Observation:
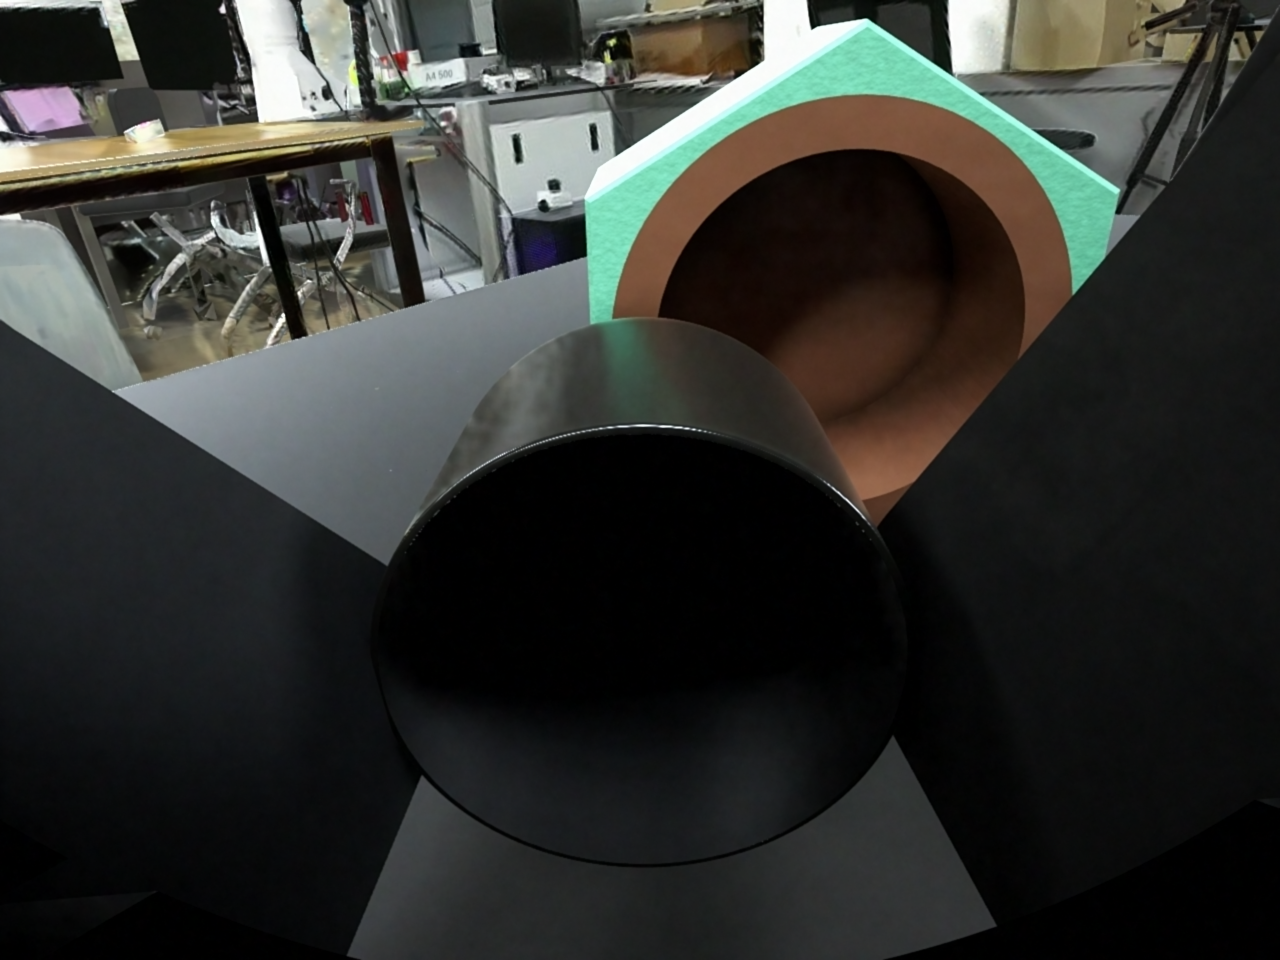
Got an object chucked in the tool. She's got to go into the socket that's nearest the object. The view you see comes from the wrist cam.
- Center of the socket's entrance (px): (837, 344)
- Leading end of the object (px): (643, 455)
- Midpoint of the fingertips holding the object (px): (638, 620)
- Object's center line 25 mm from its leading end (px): (643, 534)
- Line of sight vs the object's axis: 23.5 deg
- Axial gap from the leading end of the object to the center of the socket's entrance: 2.6 mm
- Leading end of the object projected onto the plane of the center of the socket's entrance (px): (643, 448)

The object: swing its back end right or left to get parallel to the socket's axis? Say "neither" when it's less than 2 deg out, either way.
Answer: neither

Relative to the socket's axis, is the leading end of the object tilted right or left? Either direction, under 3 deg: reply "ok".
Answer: ok

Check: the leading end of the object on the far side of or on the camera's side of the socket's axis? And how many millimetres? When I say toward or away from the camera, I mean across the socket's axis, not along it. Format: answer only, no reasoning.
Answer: 8.5 mm to the far side

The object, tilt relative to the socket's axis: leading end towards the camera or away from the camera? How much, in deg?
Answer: 1.6 deg away

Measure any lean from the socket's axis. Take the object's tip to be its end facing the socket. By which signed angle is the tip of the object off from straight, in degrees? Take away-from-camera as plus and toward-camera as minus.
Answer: +1.6°

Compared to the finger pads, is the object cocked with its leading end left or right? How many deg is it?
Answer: 1.3 deg right

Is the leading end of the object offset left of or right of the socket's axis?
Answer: Left

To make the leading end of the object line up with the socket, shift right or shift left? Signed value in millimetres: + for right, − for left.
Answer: 32.2
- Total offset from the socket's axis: 33.3 mm
